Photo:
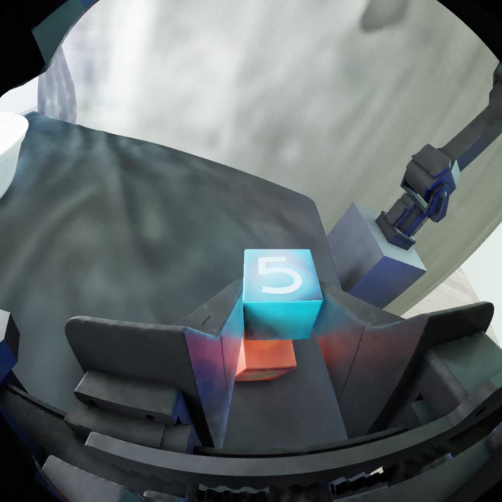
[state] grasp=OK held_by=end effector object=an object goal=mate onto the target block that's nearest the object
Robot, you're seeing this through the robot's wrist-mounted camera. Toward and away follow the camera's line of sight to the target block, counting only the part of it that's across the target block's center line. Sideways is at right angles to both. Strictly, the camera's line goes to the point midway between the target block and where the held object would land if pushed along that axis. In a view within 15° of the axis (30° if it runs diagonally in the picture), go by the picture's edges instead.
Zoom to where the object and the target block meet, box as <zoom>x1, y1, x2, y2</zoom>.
<zoom>200, 250, 350, 400</zoom>
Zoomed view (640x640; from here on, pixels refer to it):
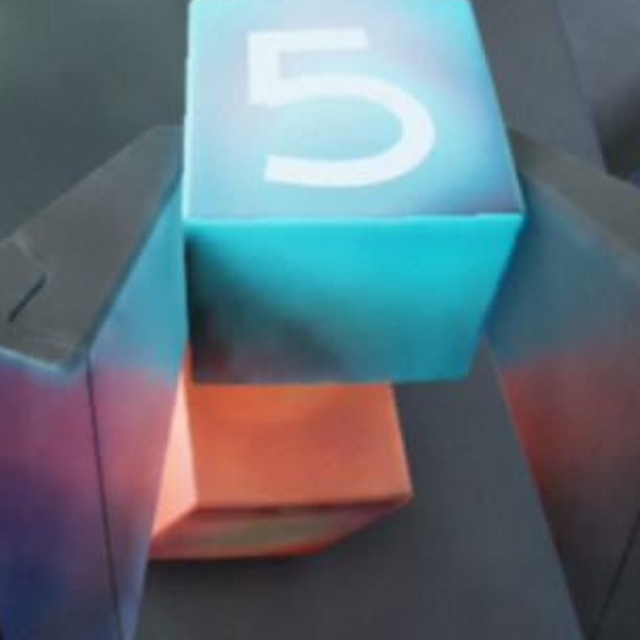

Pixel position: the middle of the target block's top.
(293, 392)

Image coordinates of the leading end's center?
(321, 273)

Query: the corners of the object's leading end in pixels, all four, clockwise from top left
(195, 176), (430, 174), (465, 380), (190, 387)

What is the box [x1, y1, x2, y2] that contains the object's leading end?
[190, 174, 465, 387]

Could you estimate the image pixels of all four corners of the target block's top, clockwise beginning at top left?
(169, 279), (374, 293), (417, 499), (192, 508)

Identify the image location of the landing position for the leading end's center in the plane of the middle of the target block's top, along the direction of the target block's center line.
(265, 332)

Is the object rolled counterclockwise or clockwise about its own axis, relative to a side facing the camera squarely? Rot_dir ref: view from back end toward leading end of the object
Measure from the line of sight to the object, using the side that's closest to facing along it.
counterclockwise

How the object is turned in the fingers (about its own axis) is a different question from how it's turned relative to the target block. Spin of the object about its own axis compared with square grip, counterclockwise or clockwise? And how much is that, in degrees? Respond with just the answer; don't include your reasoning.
0°

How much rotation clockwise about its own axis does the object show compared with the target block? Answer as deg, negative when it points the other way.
+8

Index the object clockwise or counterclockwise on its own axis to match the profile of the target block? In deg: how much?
8° counterclockwise

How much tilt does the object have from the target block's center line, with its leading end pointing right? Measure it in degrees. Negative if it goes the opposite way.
+19

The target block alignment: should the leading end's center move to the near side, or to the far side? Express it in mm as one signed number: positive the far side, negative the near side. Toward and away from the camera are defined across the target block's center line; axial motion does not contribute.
-3
